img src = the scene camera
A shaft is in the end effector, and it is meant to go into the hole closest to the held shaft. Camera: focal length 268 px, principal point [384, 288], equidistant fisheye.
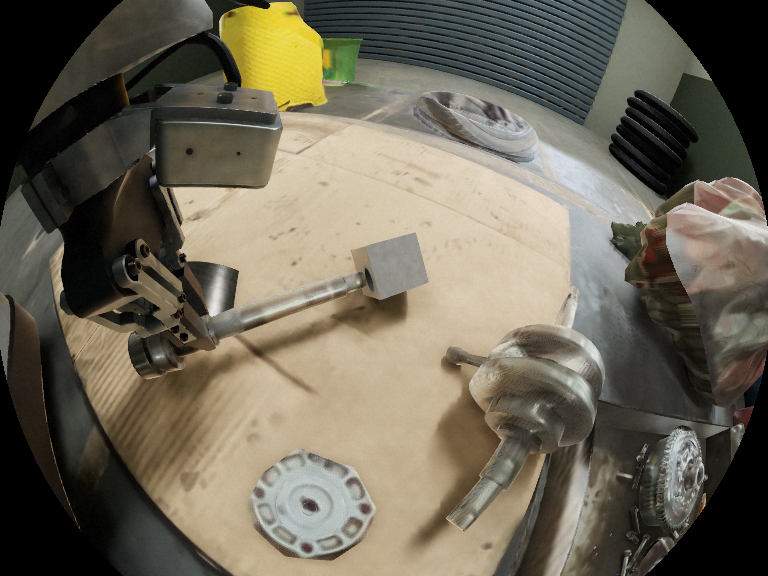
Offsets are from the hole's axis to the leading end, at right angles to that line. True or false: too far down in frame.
False
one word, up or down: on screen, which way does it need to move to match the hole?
down
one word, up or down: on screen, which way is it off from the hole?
up
